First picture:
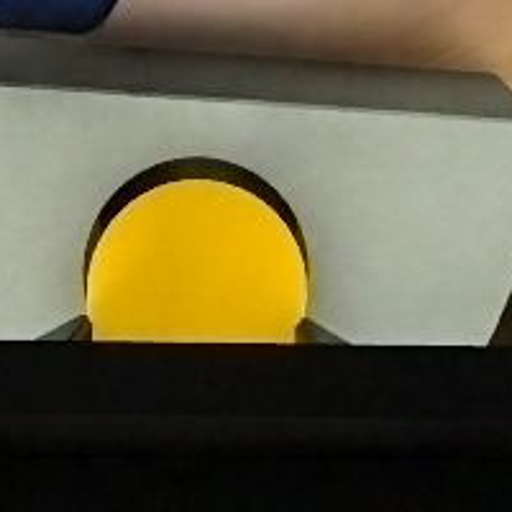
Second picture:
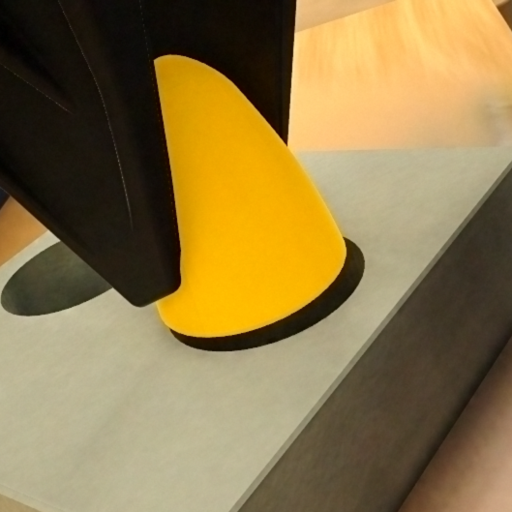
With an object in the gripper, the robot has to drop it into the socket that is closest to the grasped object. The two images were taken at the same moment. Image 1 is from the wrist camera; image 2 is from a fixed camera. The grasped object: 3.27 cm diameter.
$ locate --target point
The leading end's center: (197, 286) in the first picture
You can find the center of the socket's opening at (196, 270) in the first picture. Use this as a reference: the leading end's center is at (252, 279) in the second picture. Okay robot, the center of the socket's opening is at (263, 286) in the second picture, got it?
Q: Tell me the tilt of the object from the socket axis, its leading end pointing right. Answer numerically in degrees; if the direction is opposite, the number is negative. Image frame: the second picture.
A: 0.8

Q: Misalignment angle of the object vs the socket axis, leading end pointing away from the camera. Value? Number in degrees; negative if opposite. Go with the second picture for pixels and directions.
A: -1.2

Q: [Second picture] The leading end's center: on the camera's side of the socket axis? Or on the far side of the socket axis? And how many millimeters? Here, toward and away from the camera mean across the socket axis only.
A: Far side, 0.9 mm

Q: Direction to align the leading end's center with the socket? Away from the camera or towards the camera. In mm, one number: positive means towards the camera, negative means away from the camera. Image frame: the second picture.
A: 0.9

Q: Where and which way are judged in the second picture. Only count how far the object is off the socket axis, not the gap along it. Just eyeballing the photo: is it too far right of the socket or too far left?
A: It's too far left.

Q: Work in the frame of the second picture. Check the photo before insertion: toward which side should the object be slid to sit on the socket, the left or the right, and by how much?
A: The right, 1.4 mm
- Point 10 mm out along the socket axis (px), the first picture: (194, 302)
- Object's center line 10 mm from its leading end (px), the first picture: (195, 321)
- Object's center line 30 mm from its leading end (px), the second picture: (185, 113)
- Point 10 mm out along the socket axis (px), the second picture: (244, 235)
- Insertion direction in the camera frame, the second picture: [0.32, 0.80, 0.50]
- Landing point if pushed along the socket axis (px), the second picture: (255, 287)
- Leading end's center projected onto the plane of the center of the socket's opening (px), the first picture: (197, 281)

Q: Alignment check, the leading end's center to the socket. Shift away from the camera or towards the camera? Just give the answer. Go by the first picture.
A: Towards

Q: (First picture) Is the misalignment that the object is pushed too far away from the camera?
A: Yes

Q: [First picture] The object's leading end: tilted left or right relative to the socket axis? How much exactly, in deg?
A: Right, 0.3°
